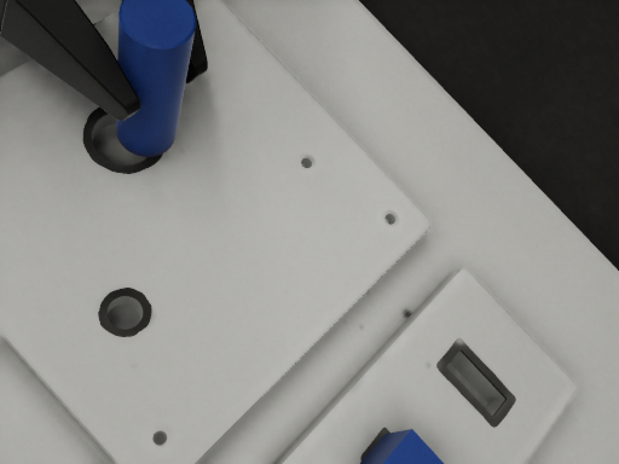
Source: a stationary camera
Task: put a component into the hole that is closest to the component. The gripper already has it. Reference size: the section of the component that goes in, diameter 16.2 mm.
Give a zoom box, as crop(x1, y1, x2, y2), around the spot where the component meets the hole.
crop(60, 0, 270, 210)
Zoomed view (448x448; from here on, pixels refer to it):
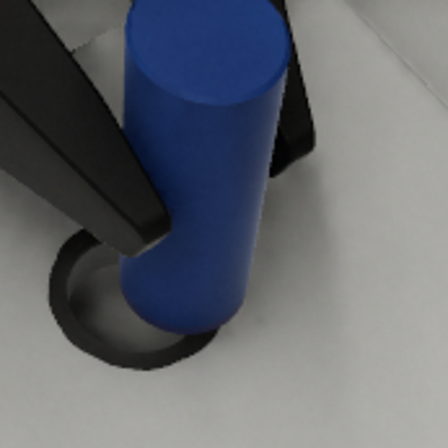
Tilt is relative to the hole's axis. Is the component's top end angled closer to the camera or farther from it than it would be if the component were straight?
It's angled farther from the camera.
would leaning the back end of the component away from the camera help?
no
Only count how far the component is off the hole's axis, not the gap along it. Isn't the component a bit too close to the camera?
No
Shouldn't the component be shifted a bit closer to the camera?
Yes
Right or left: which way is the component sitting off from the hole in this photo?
right
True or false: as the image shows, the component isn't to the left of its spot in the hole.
True
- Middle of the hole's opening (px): (136,292)
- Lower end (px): (183,280)
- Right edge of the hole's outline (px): (204,304)
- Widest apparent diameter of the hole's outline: 139 px
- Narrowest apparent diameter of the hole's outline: 117 px
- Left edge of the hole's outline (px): (67,280)
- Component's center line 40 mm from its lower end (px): (204,91)
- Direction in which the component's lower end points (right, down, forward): [-0.27, 0.37, 0.89]
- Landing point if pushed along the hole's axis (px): (182,286)
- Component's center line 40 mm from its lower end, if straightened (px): (217,103)
